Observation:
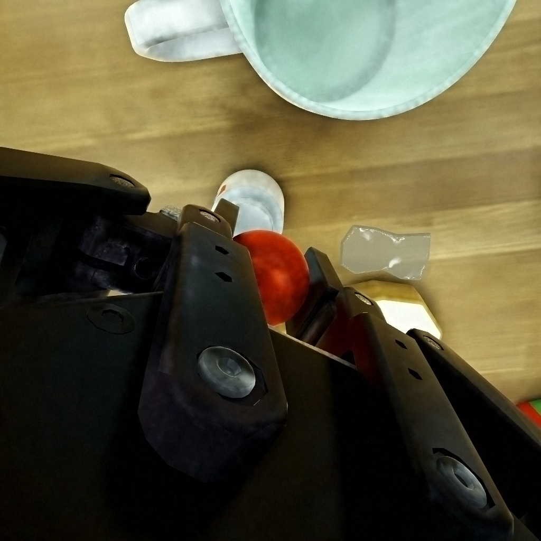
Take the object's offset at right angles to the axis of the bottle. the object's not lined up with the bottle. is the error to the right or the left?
to the right
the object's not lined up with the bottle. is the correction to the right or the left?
to the left
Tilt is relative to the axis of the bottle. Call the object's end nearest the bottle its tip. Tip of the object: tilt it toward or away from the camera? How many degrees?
Toward, 5.4°
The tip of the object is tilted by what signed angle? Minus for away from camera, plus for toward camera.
-5.4°
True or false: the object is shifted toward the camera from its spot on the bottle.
False
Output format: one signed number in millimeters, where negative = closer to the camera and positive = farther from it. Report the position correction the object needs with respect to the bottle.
-4
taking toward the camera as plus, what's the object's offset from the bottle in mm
-4 mm
